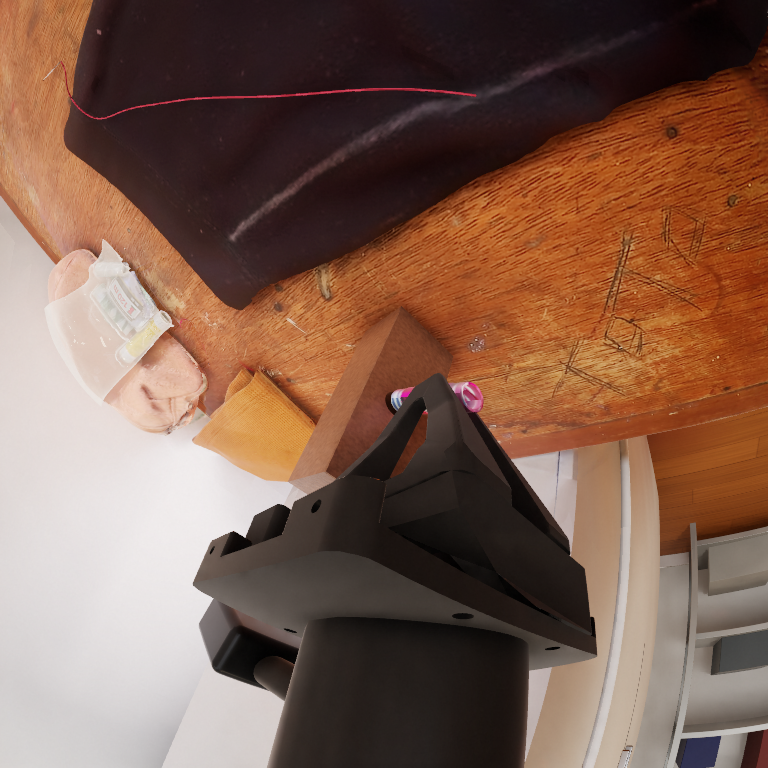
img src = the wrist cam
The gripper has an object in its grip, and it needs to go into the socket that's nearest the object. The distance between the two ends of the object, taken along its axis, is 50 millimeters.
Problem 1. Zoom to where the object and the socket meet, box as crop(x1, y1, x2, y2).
crop(370, 300, 500, 430)
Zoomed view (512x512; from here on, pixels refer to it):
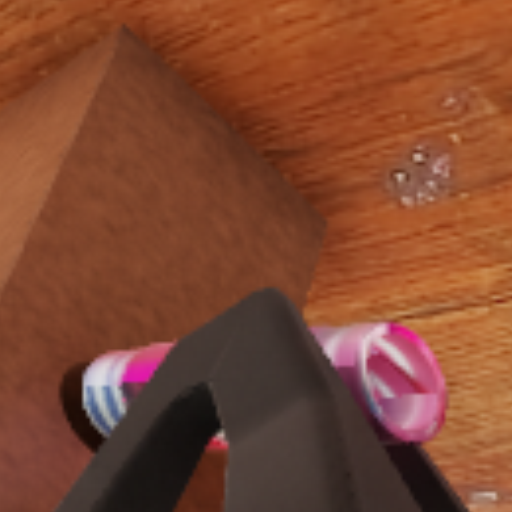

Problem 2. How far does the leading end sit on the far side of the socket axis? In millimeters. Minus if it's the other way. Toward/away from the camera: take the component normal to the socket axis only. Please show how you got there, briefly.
Leading end at (124, 399), socket at (107, 412)
Gap along the axis ≈ 4.1 mm
Pushed straight in, it lands at (102, 409)
Its miss has a component of 2.8 px towards the camera
Scale that way ≈ 5.68 px/mm
Offset = 2.8 / 5.68 = 0.5 mm
Answer: -0.5

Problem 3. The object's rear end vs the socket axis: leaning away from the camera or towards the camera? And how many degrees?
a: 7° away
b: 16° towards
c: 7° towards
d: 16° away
b

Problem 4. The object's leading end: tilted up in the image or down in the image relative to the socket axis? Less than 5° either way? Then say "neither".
Up

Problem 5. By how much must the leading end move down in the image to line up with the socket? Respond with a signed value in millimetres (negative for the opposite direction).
0.7
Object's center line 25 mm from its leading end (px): (247, 392)
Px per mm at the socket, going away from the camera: 5.7
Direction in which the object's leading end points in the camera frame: [-0.49, 0.07, 0.87]
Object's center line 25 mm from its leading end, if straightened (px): (274, 331)
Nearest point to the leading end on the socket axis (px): (129, 403)
